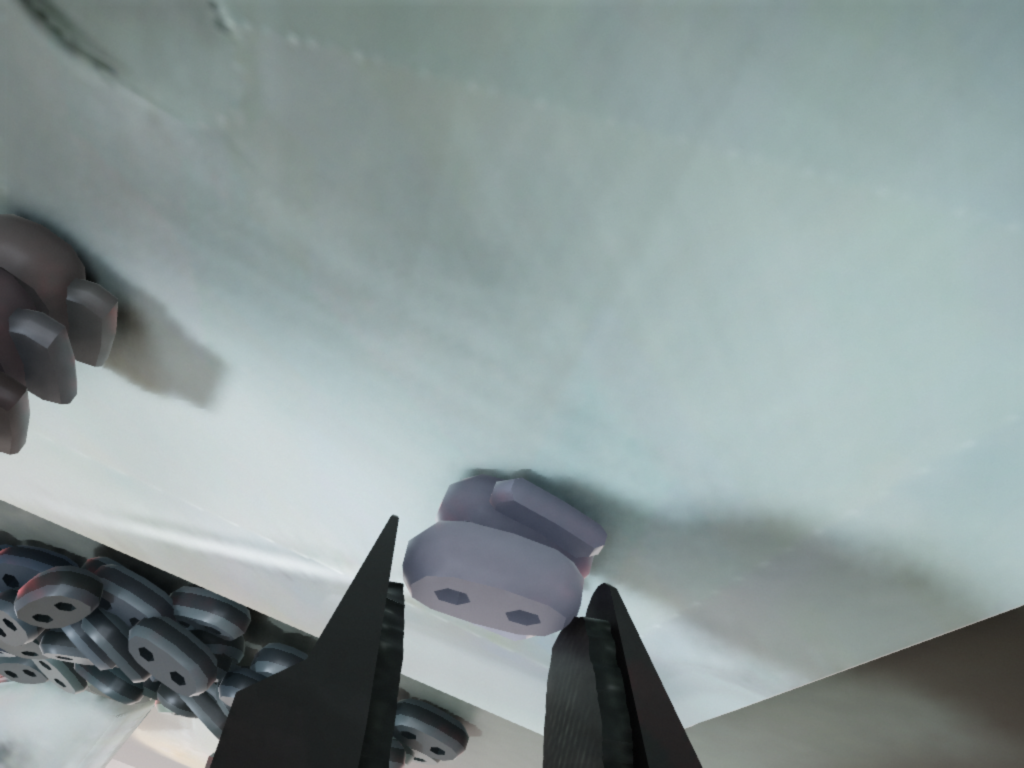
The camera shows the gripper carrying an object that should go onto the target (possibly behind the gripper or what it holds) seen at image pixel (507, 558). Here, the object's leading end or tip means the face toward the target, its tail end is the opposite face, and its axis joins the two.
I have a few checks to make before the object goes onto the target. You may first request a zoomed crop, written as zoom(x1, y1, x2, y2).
zoom(330, 360, 660, 690)
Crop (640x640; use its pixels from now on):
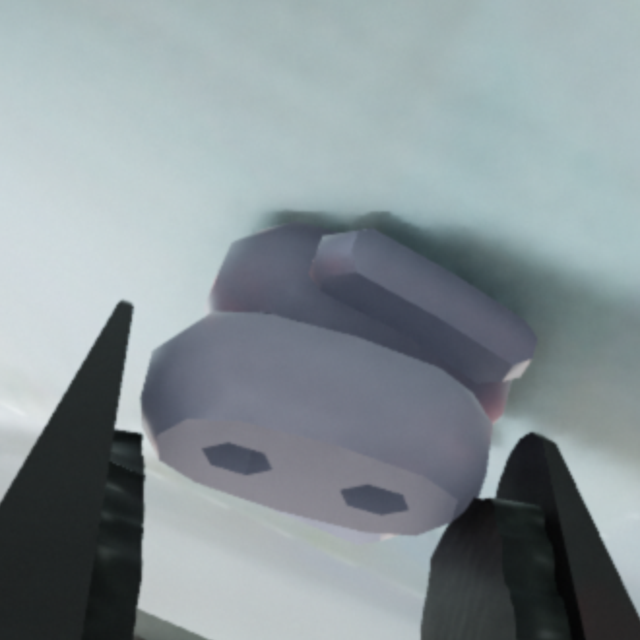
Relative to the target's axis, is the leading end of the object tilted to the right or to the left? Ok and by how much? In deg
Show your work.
Leading end at [326, 374]
10 mm back along its center line: [298, 523]
If it were straight, that would be at [276, 518]
The difference has a component of 22.2 px to the right
At about 16.58 px/mm, that's 22.2 / 16.58 = 1.3 mm
Its tail end leans asin(1.3 / 10) = 7° that way, so its leading end points to the left
Answer: 7° left
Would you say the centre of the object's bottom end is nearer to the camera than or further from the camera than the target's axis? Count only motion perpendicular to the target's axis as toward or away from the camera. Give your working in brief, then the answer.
Leading end at [326, 374], target at [343, 385]
Gap along the axis ≈ 2.6 mm
Pushed straight on, it lands at [338, 338]
Its miss has a component of 42.5 px nearer to the camera
Scale that way ≈ 6.59 px/mm
Offset = 42.5 / 6.59 = 6.4 mm
Answer: Nearer
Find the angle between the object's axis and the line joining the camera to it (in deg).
64
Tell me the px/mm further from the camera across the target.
6.3
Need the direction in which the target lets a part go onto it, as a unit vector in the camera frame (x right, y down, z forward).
[0.29, -0.76, 0.58]
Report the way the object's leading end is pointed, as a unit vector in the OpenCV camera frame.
[0.16, -0.79, 0.60]
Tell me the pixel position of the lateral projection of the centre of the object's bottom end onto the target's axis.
[332, 420]
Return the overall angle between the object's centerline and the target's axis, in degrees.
8
